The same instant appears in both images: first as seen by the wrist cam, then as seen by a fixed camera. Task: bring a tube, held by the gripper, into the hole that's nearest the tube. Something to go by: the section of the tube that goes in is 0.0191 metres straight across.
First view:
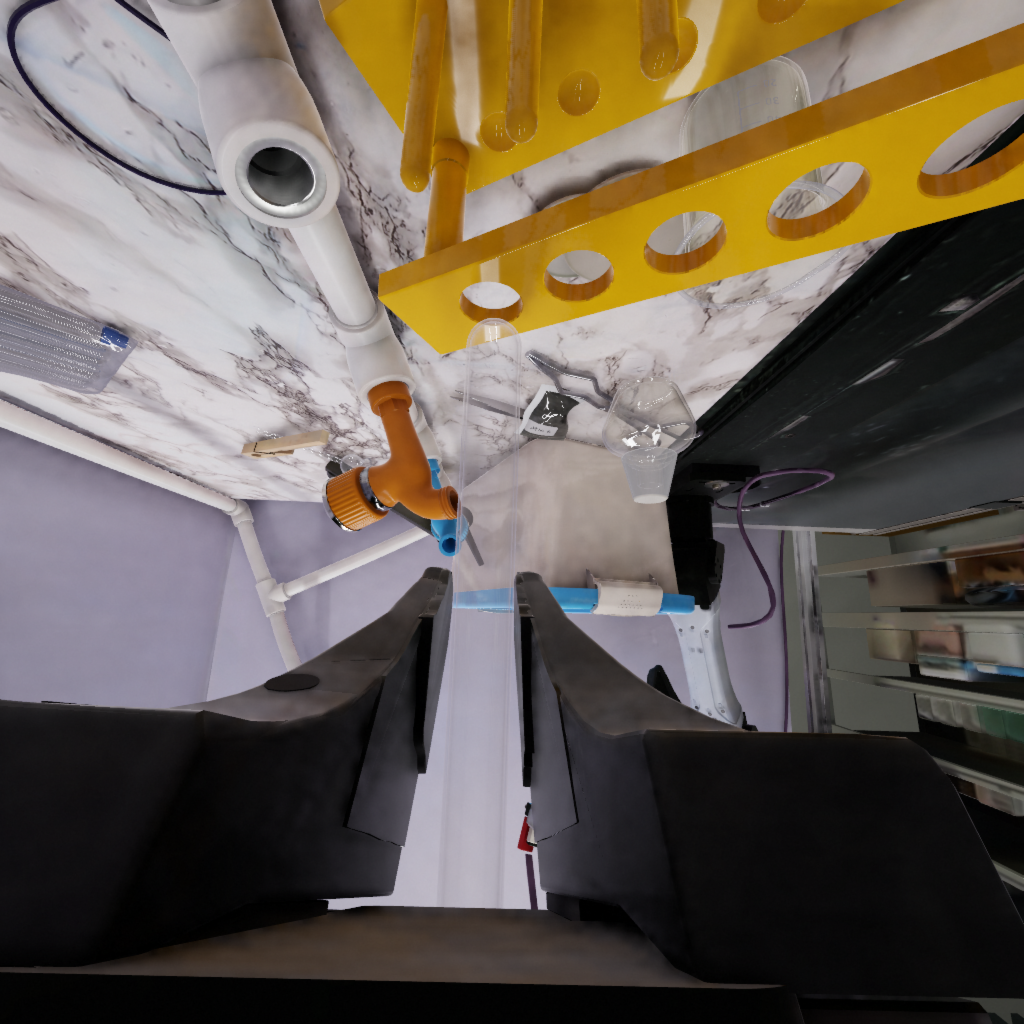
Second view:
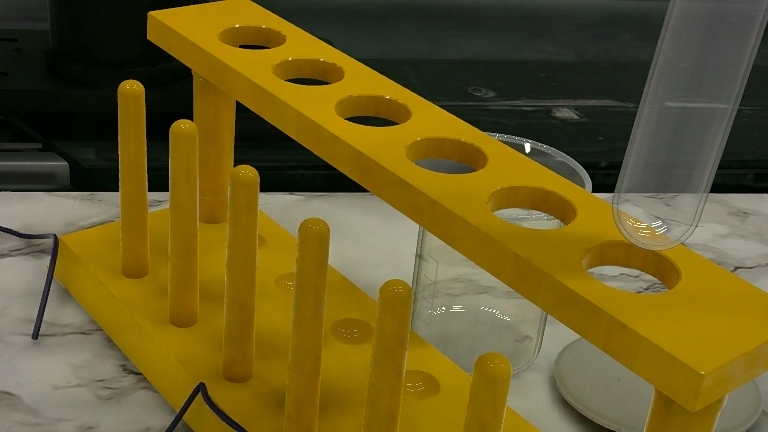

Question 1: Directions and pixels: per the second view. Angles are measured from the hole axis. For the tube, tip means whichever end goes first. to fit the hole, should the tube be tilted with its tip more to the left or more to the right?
right
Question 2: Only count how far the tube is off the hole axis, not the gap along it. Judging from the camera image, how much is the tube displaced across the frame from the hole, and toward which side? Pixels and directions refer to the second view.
2 mm toward the right
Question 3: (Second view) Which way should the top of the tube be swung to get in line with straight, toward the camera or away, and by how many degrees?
Toward the camera, 2°
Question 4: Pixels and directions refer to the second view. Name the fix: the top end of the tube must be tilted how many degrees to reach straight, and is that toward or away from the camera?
2 degrees toward the camera
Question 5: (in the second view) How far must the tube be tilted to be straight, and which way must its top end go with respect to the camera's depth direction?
2 degrees, top end toward the camera
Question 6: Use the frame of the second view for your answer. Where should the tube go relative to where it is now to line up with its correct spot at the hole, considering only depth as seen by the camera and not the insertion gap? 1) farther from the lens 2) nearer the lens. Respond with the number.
2
